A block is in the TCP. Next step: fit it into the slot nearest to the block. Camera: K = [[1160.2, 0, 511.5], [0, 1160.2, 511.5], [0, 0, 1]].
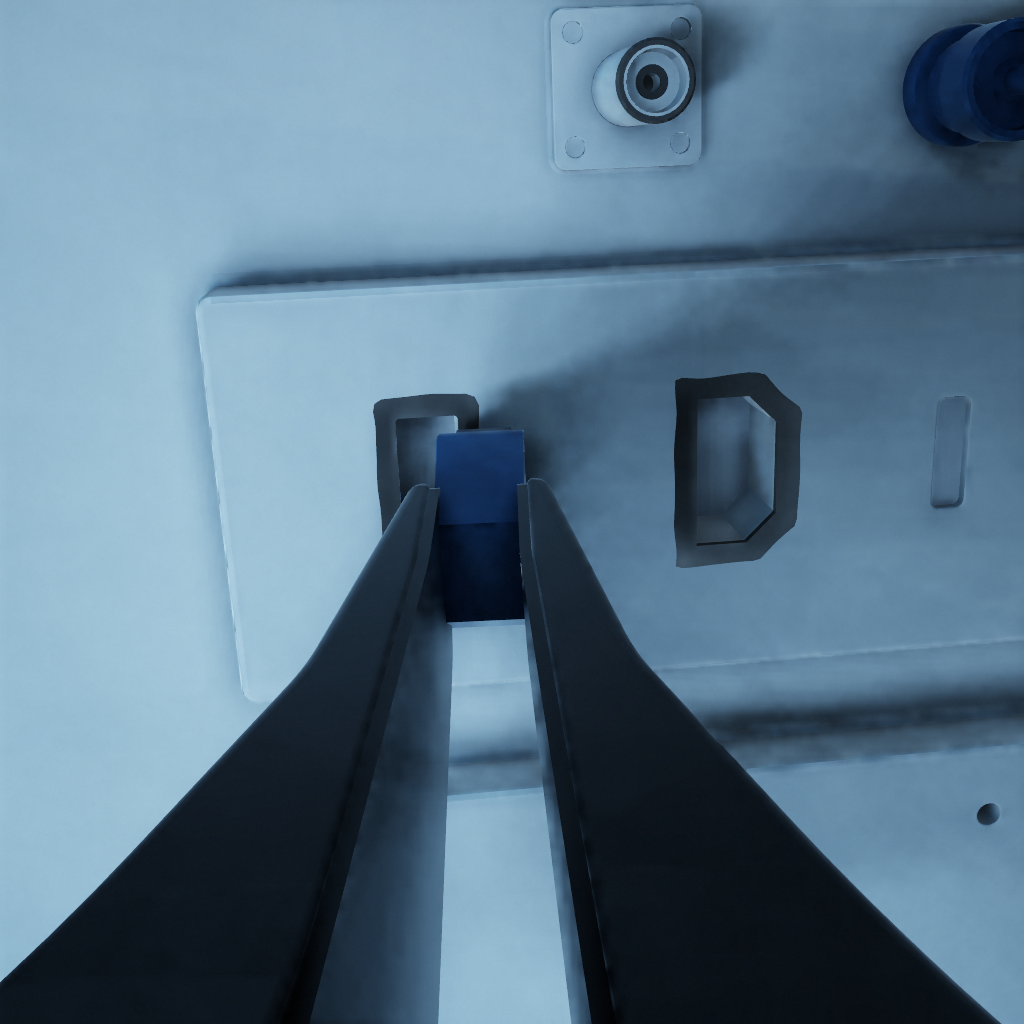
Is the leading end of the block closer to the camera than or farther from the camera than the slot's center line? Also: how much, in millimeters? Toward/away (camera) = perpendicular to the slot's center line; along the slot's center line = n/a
Farther, 1.7 mm
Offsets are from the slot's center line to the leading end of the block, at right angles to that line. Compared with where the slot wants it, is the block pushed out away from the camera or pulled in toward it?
Pushed out
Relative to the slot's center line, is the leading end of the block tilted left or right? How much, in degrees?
Right, 5.3°
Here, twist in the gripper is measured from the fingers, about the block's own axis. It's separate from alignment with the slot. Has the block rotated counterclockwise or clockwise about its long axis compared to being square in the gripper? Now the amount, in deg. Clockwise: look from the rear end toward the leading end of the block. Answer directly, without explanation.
Clockwise, 0.6°
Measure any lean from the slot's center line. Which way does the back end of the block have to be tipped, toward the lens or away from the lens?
Away from the lens
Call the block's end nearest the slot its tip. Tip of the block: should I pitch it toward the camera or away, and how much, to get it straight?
Toward, 4.3°
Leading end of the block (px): [487, 505]
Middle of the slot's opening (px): [431, 496]
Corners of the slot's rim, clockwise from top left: [394, 418], [458, 414], [466, 571], [405, 575]
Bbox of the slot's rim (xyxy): [394, 414, 466, 575]
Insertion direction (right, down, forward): [-0.10, -0.29, 0.95]
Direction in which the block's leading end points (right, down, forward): [0.00, -0.24, 0.97]
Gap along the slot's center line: 2.9 mm
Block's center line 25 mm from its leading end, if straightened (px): [509, 580]
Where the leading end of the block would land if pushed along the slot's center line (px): [485, 498]
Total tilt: 6.8°
